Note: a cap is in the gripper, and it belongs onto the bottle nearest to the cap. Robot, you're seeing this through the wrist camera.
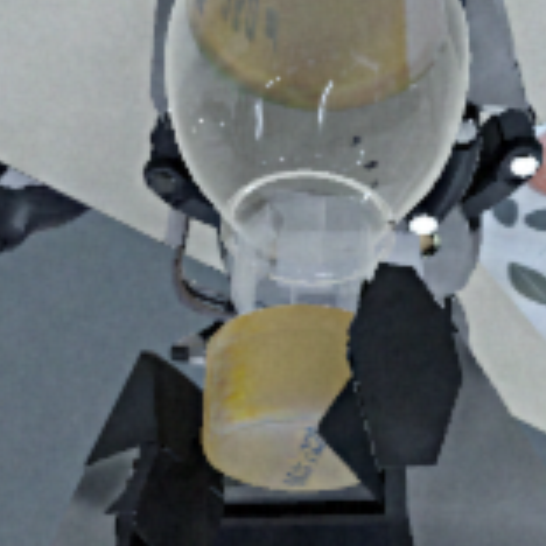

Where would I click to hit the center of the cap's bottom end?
[302, 354]
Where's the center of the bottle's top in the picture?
[303, 309]
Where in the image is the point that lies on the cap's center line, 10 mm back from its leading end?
[301, 413]
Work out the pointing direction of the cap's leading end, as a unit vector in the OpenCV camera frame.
[0.03, -0.83, 0.55]
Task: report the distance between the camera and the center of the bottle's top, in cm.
14.8 cm
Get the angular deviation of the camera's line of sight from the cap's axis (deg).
60
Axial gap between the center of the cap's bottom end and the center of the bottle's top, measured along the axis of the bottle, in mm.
11.1 mm
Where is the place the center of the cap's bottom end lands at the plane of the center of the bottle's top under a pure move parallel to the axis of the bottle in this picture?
[305, 294]
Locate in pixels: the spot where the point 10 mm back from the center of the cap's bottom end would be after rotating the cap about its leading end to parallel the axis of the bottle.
[300, 413]
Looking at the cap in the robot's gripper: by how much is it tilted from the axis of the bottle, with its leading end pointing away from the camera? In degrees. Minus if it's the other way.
-1
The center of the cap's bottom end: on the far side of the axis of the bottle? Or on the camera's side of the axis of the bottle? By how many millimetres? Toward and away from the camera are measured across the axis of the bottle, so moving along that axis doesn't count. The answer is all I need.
4.3 mm to the camera's side
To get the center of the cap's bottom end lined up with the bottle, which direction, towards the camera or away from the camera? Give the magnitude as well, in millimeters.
4.3 mm away
